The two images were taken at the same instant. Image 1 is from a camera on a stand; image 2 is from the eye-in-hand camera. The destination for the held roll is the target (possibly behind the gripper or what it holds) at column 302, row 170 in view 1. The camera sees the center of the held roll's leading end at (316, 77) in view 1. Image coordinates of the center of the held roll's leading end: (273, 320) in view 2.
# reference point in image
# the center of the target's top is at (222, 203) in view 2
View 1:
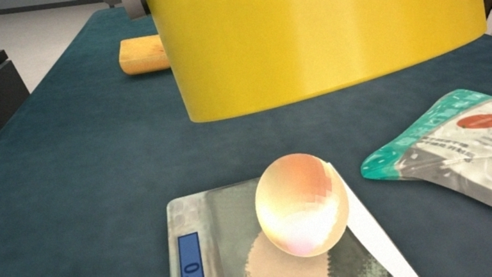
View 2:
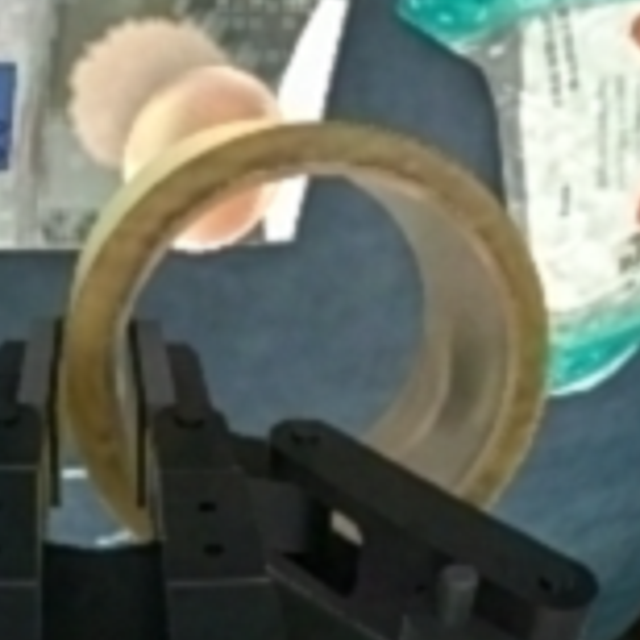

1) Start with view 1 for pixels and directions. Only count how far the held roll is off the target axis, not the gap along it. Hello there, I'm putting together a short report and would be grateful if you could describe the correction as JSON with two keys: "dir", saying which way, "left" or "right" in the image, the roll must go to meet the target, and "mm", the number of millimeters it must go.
{"dir": "left", "mm": 2.9}
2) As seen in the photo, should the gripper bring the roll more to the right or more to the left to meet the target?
It should bring it more to the left.
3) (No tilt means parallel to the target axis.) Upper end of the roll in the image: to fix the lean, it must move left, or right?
right
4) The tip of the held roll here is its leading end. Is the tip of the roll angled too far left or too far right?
Too far right
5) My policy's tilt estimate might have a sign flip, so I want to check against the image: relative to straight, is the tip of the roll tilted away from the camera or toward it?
The tip is tilted toward the camera.
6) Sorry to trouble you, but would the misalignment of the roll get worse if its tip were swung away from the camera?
No
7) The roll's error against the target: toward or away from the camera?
Toward
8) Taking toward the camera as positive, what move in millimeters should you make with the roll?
-2.1 mm
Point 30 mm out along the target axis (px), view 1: (306, 119)
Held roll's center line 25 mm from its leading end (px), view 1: (299, 11)
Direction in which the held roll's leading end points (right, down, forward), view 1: [0.31, 0.93, 0.20]
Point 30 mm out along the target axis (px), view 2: (248, 263)
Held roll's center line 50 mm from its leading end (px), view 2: (320, 374)
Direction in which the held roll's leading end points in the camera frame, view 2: [-0.21, -0.02, 0.98]
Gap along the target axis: 50.7 mm
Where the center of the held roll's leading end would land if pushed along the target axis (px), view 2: (225, 212)
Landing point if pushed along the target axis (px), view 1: (308, 173)
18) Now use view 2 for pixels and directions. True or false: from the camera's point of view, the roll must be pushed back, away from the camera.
False
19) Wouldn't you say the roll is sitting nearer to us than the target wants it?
No
